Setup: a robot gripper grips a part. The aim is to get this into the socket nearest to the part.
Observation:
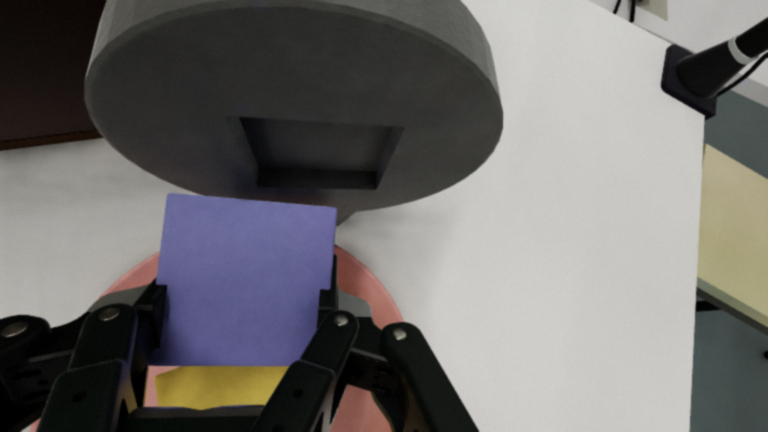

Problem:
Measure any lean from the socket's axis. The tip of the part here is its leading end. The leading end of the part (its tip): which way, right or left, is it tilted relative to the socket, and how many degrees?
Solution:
Right, 4°
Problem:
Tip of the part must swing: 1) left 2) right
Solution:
1
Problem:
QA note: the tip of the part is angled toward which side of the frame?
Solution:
Right
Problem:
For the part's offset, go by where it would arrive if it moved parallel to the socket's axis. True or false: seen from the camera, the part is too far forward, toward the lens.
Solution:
False
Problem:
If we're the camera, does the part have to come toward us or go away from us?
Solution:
toward us
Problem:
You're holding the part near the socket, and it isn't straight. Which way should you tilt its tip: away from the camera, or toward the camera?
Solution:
away
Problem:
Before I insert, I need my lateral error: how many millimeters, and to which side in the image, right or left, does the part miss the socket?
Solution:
20.6 mm, left
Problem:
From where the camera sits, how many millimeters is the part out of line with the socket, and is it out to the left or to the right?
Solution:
20.6 mm, to the left
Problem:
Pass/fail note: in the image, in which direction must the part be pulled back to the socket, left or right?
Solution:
Right
